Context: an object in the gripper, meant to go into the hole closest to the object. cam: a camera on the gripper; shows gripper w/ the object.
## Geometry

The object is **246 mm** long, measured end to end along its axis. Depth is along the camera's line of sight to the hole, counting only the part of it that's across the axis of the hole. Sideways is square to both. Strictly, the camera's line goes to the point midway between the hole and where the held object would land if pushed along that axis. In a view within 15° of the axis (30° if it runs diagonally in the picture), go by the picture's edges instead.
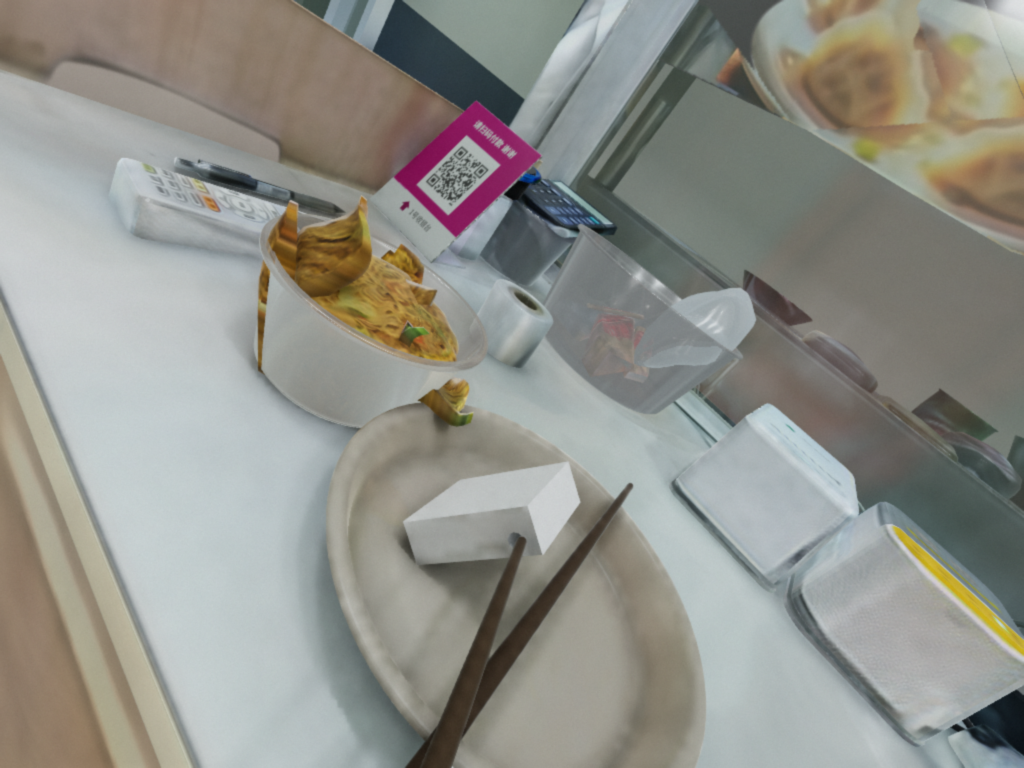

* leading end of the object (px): [522, 539]
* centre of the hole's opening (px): [515, 540]
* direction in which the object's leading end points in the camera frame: [0.21, -0.20, 0.96]
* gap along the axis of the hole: 1.6 mm
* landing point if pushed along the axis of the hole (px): [524, 537]
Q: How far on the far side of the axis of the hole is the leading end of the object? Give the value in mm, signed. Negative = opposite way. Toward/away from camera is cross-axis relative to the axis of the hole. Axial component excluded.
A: -3.8
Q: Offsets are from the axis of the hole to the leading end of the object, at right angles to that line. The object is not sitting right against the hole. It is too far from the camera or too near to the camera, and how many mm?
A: Too near to the camera, by 3.8 mm.
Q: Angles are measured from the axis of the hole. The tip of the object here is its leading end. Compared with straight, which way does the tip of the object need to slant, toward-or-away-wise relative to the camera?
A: Toward the camera
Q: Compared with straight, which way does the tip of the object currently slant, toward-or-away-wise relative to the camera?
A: Away from the camera
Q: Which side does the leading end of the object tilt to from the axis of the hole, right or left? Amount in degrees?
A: left, 9.6°
